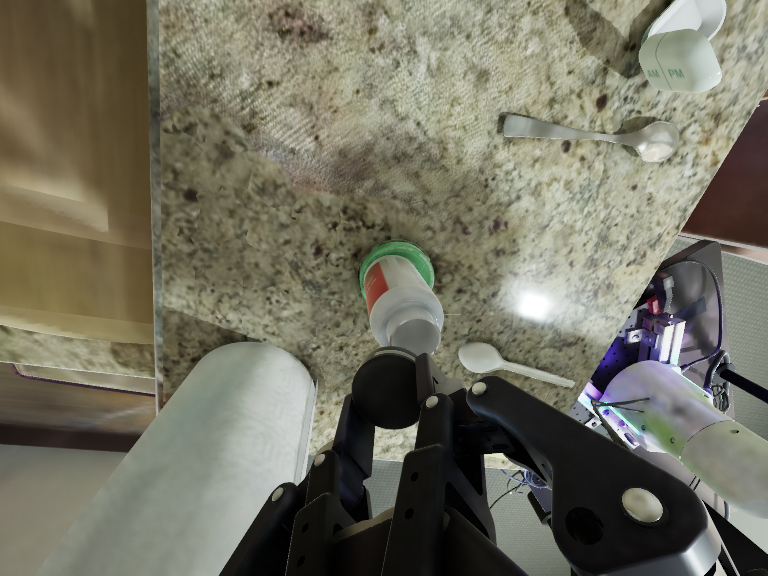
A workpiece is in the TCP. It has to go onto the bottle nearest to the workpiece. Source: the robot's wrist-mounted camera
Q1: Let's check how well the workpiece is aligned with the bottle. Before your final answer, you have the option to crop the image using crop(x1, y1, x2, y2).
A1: crop(310, 250, 520, 460)
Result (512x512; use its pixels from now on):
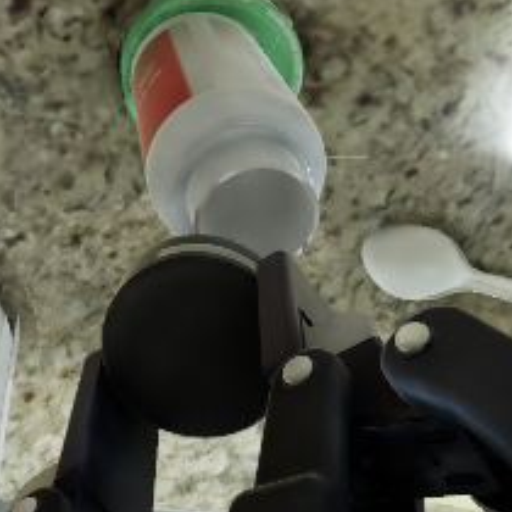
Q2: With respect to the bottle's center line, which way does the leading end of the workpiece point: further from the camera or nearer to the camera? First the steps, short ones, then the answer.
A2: Leading end at (202, 318)
10 mm back along its center line: (198, 342)
If it were straight, that would be at (209, 350)
The difference has a component of 10.0 px nearer to the camera
At about 3.74 px/mm, that's 10.0 / 3.74 = 2.7 mm
Its rear end leans asin(2.7 / 10) = 16° that way, so its leading end points further from the camera
So: Further
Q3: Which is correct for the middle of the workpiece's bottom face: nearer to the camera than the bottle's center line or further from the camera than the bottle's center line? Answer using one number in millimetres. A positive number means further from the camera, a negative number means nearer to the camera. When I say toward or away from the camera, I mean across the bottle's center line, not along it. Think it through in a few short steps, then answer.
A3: Leading end at (202, 318), bottle at (257, 221)
Gap along the axis ≈ 20.7 mm
Pushed straight on, it lands at (190, 263)
Its miss has a component of 20.3 px further from the camera
Scale that way ≈ 3.36 px/mm
Offset = 20.3 / 3.36 = 6.0 mm
So: 6.0
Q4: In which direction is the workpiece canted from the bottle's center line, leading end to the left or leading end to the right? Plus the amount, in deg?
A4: 10° right
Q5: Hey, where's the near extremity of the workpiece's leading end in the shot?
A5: (180, 235)
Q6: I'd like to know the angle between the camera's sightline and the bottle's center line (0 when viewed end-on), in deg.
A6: 35
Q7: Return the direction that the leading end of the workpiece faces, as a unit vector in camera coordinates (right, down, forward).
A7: [0.12, -0.17, 0.98]
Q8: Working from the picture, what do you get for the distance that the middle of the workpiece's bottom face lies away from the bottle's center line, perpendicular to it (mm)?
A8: 19.9
